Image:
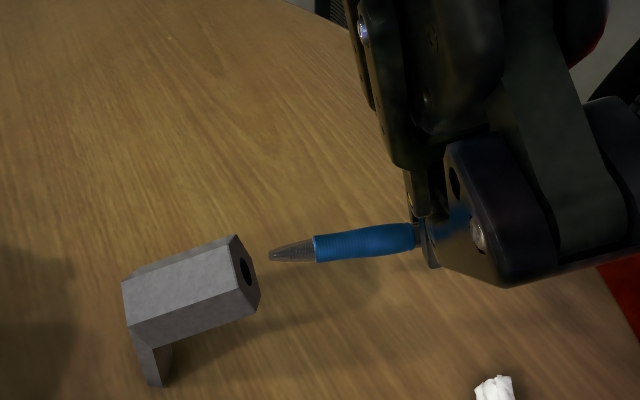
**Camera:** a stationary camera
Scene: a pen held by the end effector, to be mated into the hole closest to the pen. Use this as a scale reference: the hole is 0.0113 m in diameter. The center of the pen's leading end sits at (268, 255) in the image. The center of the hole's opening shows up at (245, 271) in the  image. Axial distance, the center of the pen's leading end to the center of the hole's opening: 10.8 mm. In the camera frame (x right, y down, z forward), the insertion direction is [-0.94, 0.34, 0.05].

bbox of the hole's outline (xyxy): [239, 257, 251, 286]
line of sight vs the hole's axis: 75°
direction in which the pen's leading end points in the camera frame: [-0.99, 0.12, -0.10]
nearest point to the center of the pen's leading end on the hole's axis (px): (272, 262)
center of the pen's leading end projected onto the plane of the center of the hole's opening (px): (240, 265)
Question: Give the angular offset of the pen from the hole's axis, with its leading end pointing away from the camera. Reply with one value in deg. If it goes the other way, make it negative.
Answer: -10
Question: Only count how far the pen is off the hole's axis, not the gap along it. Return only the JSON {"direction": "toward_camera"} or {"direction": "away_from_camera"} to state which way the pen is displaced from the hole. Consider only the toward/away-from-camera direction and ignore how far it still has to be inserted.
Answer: {"direction": "toward_camera"}
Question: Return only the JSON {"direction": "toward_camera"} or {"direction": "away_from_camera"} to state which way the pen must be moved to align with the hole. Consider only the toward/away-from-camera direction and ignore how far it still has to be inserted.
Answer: {"direction": "away_from_camera"}
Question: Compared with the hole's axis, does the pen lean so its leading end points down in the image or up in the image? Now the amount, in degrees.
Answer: up, 12°
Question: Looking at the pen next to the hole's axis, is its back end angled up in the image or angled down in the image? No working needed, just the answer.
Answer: down
